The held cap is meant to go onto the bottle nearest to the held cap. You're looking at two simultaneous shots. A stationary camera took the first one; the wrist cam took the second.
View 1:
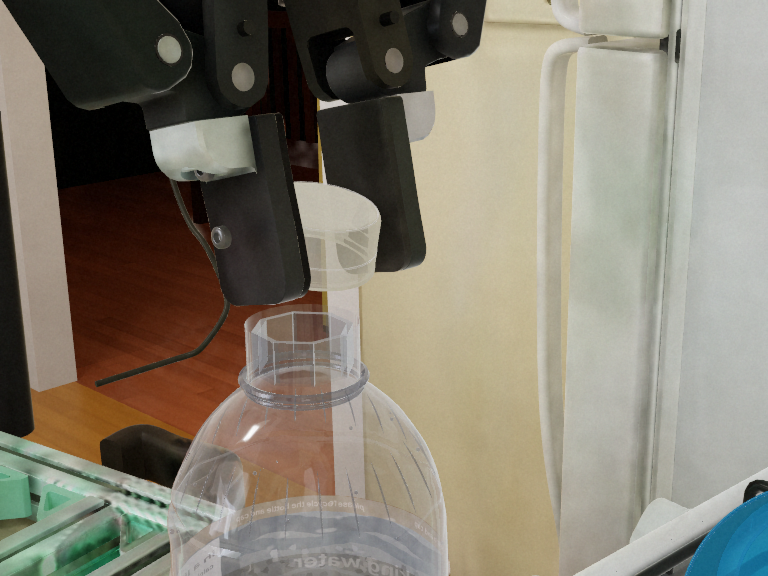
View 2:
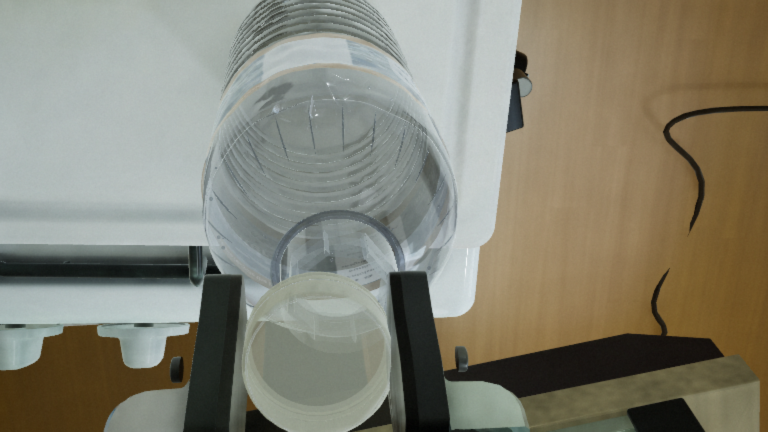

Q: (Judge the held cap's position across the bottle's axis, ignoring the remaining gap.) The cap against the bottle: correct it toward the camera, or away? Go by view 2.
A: toward the camera
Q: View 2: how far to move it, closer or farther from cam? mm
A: closer, 2 mm
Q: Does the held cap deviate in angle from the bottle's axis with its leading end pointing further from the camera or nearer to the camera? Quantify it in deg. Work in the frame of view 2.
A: 13° further
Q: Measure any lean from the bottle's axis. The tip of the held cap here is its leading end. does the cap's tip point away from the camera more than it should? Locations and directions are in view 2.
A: yes
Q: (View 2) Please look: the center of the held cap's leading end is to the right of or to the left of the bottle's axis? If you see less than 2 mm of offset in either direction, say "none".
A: left
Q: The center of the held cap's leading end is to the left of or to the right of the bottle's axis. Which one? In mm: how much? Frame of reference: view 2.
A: 5 mm left
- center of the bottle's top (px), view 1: (302,327)
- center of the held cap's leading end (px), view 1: (311,261)
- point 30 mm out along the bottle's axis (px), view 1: (297,190)
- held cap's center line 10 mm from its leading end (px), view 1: (317,219)
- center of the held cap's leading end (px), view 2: (318,343)
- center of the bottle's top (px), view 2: (341,297)
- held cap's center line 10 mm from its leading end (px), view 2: (318,361)
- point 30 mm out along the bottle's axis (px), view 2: (350,382)
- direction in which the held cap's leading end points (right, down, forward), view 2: [-0.08, -0.17, 0.98]
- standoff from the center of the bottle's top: 13 mm
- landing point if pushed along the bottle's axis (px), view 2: (316,308)
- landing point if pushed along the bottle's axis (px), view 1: (313,319)
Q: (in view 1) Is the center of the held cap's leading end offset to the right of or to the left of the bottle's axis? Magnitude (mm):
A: 2 mm right
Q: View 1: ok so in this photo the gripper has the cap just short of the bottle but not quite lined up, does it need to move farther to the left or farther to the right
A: farther to the left
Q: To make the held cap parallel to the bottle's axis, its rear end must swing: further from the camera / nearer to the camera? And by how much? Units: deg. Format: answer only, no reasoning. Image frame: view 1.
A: 10° further
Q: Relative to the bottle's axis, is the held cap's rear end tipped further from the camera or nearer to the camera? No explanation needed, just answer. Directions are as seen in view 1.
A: nearer
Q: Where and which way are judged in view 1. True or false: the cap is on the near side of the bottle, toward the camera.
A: False
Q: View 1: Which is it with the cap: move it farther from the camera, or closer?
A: Move it closer to the camera, 5 mm.
